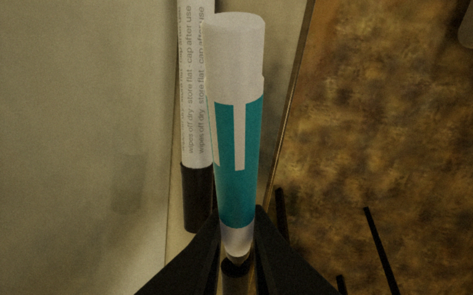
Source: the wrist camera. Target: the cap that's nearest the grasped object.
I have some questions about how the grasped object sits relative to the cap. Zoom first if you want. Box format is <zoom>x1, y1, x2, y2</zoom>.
<zoom>190, 195, 290, 295</zoom>
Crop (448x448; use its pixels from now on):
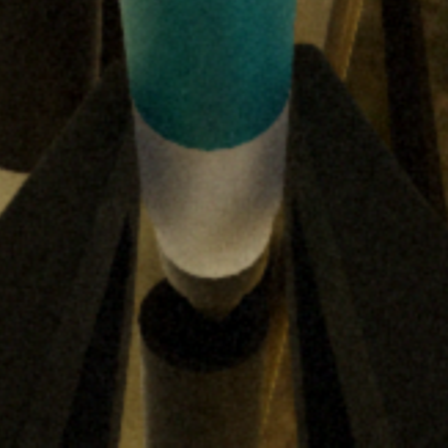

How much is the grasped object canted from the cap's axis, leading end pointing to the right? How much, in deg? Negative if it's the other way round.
+1
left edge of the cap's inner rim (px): (150, 316)
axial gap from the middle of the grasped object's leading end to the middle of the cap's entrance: 1 mm

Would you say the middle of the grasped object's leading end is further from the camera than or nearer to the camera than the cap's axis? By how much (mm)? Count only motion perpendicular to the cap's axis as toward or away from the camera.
0 mm
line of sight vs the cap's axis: 45 deg
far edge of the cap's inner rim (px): (204, 276)
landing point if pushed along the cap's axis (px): (215, 320)

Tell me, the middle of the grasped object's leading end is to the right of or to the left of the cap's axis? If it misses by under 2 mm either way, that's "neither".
neither
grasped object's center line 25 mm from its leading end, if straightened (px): (217, 155)
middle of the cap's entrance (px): (203, 317)
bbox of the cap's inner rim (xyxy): [150, 277, 257, 361]

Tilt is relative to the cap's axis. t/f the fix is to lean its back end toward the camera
false

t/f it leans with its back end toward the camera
true
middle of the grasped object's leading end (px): (215, 312)
